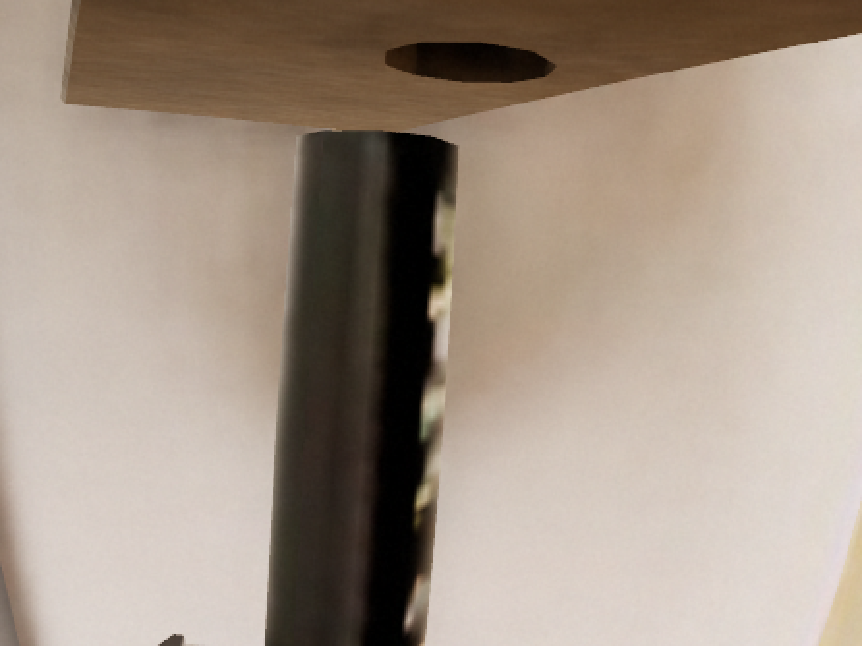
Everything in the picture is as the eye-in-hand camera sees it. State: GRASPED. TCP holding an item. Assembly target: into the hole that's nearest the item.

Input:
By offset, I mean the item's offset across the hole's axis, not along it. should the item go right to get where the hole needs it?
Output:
yes
